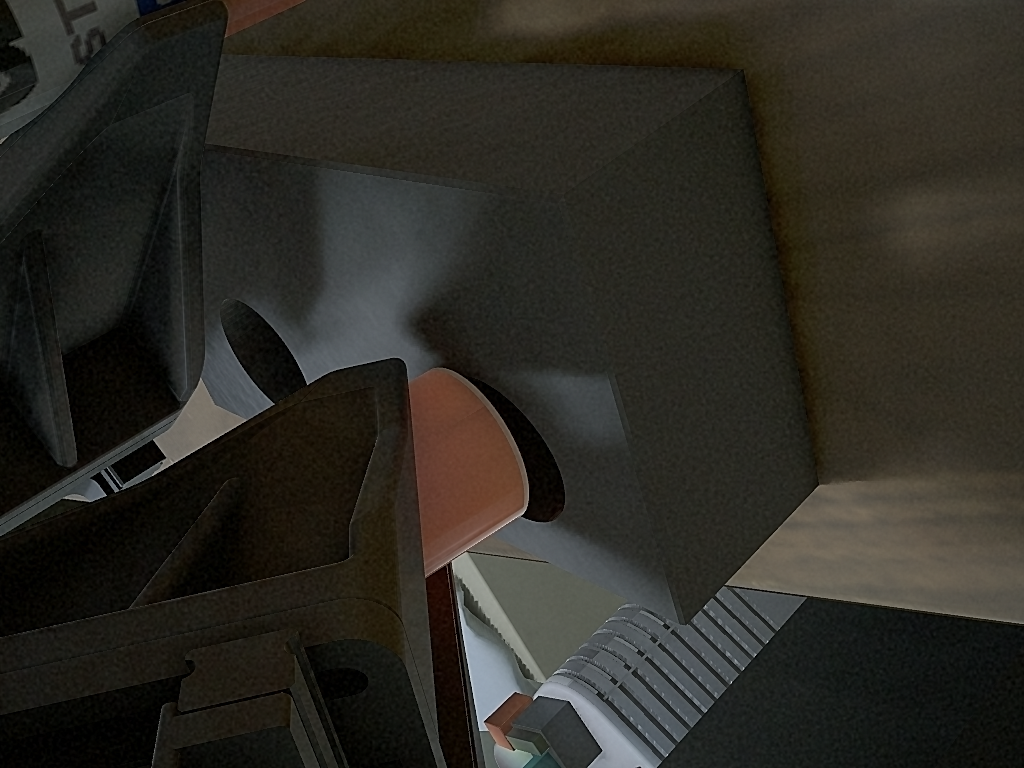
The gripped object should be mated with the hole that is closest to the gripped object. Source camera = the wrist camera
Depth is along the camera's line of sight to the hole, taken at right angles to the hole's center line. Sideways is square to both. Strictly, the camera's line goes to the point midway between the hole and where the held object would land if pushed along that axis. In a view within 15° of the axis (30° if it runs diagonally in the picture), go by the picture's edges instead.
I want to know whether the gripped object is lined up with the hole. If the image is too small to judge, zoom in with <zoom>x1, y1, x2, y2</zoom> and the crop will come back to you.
<zoom>360, 270, 640, 550</zoom>
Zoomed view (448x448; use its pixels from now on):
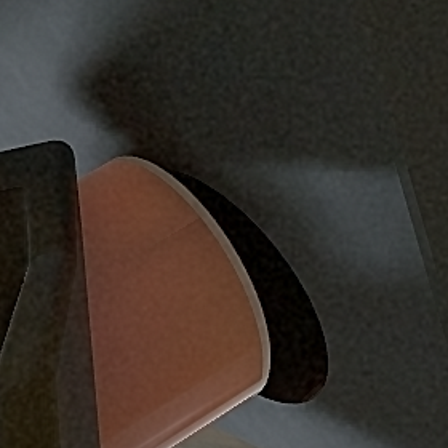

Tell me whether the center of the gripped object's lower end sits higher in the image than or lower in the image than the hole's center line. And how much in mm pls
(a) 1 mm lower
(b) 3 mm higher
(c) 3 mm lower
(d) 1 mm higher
b

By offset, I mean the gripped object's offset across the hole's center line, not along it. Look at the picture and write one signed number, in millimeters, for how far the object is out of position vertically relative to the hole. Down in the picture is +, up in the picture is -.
-3 mm

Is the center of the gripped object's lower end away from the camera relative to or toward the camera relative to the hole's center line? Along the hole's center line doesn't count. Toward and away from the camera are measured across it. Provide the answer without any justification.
Away

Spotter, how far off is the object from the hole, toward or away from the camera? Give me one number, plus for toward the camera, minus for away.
-2 mm
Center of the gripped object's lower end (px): [181, 278]
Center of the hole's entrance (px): [220, 288]
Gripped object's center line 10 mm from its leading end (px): [101, 327]
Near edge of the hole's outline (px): [274, 245]
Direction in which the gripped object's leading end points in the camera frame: [0.76, -0.45, 0.47]
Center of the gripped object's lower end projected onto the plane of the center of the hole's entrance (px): [195, 267]
